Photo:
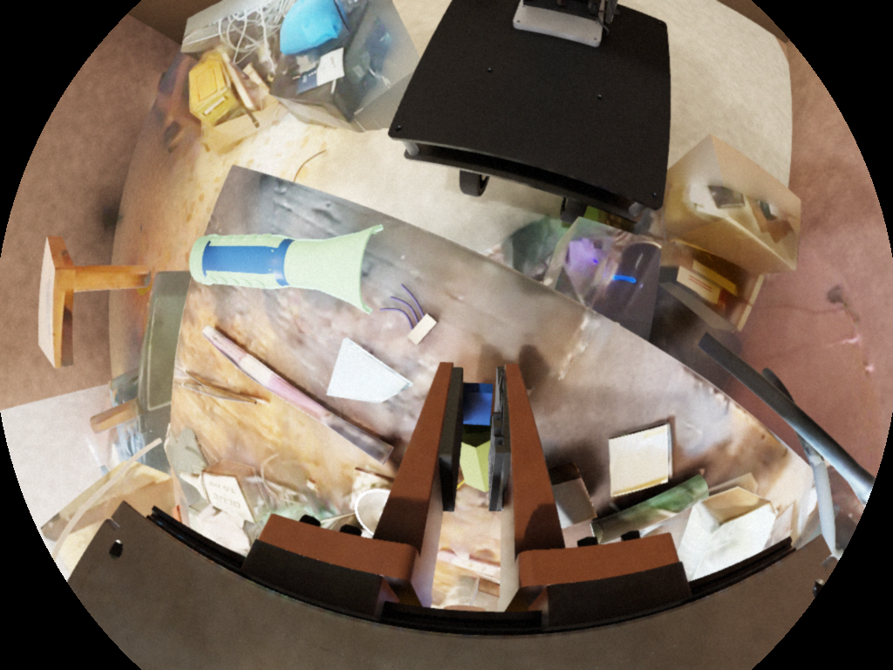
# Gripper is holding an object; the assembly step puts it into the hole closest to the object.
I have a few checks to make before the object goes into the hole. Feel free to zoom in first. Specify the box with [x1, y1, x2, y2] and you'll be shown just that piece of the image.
[440, 350, 540, 450]
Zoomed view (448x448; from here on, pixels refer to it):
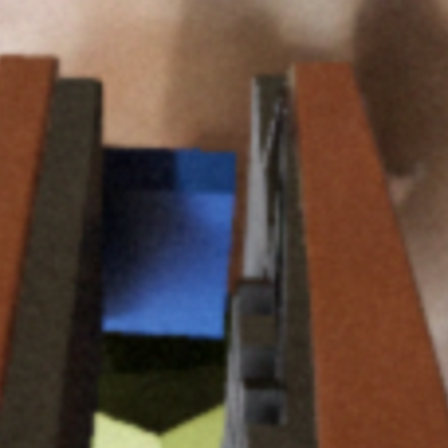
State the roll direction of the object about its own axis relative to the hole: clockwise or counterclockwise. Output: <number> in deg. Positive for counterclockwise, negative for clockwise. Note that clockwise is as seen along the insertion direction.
-2
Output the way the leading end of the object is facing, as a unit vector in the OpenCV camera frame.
[0.06, 0.77, 0.64]
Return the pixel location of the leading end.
(160, 313)
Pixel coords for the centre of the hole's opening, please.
(164, 351)
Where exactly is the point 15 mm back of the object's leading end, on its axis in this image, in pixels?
(163, 196)
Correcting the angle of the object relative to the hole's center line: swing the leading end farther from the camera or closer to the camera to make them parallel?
closer
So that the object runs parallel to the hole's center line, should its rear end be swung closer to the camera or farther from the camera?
farther
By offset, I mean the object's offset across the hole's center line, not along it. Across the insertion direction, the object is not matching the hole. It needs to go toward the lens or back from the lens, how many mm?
Back from the lens, 2.0 mm.
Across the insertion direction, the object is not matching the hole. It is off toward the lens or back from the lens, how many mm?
Toward the lens, 2.0 mm.
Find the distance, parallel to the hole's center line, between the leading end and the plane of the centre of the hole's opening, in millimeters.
6.2 mm
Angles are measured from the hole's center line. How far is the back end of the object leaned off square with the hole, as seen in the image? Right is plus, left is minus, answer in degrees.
7°
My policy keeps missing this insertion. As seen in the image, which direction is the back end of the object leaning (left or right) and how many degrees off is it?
Right, 7 degrees
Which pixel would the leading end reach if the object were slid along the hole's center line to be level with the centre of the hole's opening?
(171, 366)
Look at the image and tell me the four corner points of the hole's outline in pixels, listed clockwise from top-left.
(104, 336), (228, 327), (227, 365), (99, 375)
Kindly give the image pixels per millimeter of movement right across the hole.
12.0
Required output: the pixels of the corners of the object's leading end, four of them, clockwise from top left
(100, 289), (224, 296), (222, 337), (95, 330)
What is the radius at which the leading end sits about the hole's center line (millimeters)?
2.0 mm
